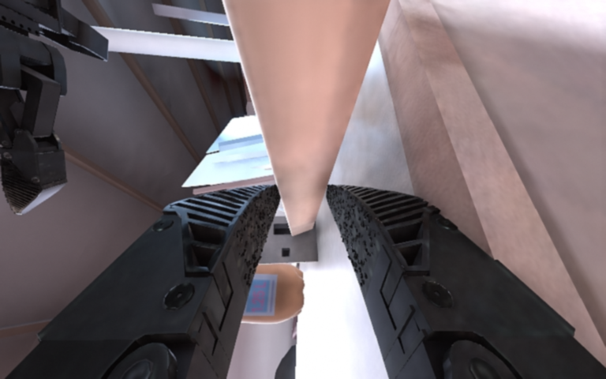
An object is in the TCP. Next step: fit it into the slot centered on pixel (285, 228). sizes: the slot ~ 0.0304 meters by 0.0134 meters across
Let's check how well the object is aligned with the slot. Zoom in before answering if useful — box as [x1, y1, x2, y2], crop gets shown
[250, 180, 350, 280]
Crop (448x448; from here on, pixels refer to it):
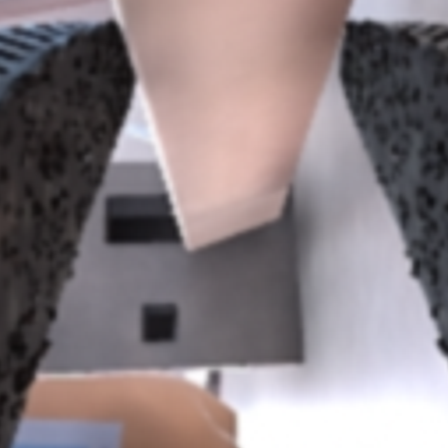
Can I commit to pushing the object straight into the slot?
No. Swing the object's tail end 5.7° right, pivoting on its leading end. Roll it 17.6° clockwise, as seen from its tail end. Shift the object 0.0187 m left. Then push it straight in.
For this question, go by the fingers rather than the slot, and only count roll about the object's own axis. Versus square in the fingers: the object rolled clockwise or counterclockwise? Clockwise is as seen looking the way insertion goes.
counterclockwise
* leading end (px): (228, 217)
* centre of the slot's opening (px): (159, 218)
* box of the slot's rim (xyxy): [103, 193, 214, 244]
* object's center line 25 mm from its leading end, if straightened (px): (238, 197)
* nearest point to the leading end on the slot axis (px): (160, 213)
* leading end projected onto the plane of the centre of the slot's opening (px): (225, 221)
